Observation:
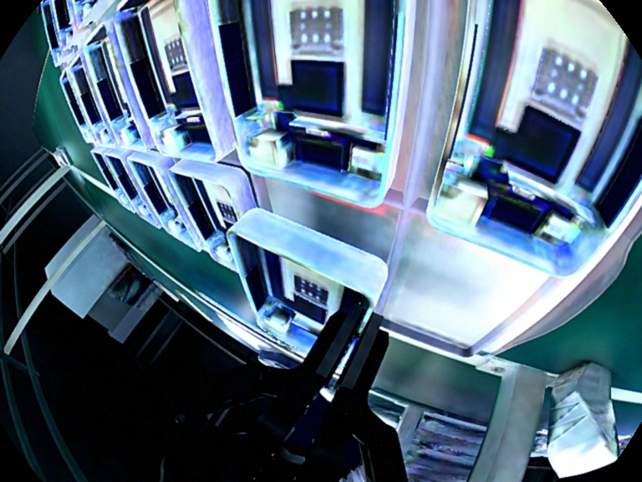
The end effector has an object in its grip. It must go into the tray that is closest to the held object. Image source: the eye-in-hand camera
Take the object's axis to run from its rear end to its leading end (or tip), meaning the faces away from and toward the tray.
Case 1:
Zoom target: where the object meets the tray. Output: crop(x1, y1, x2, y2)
crop(190, 140, 510, 460)
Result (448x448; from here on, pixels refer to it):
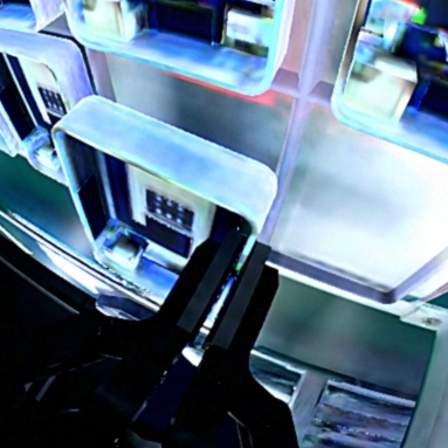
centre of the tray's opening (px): (187, 169)
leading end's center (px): (171, 216)
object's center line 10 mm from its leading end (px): (159, 235)
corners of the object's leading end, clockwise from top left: (86, 87), (283, 168), (225, 292), (117, 237)
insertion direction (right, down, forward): [0.47, -0.68, 0.56]

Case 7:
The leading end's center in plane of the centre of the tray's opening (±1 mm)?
no
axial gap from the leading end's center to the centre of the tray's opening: 26.1 mm
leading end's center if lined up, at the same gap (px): (158, 214)
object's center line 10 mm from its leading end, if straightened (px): (159, 235)

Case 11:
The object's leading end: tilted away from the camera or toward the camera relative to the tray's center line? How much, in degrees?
4 deg away

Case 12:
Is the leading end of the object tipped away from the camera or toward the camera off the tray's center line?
away

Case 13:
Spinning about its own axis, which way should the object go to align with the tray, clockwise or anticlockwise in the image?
It should go anticlockwise.

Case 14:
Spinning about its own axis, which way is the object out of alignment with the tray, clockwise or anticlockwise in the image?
It's out clockwise.

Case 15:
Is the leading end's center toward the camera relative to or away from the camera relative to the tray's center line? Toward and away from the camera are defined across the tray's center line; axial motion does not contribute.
toward

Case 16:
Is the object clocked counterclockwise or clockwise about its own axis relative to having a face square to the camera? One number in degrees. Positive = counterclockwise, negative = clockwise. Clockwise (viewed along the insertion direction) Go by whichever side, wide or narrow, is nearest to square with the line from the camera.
+14
